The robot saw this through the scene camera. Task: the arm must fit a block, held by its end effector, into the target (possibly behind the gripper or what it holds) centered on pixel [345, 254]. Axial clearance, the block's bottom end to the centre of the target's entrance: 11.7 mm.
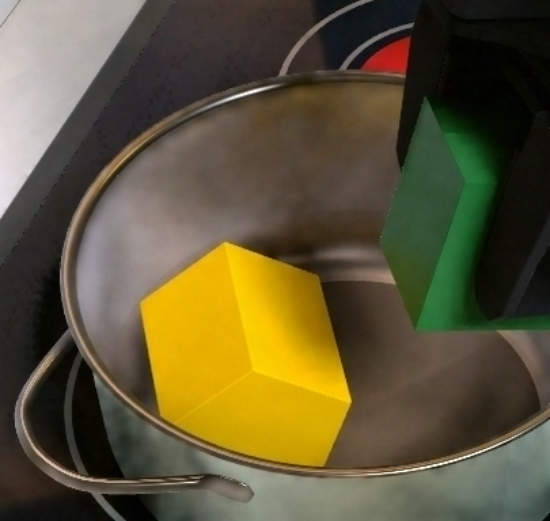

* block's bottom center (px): (485, 285)
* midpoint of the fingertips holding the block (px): (486, 247)
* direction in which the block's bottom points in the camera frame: [-0.19, 0.75, 0.63]
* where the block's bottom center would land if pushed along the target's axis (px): (483, 326)
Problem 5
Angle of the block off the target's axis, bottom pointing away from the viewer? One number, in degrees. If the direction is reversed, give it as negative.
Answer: -6
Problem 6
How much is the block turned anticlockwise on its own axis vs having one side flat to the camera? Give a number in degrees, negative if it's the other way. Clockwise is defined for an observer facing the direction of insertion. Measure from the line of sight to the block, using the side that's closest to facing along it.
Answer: +30
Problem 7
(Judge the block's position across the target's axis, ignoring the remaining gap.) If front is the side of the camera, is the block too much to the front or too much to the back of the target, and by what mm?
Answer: Too much to the front, 20.4 mm.
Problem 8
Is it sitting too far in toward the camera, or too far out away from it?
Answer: Too far in toward the camera
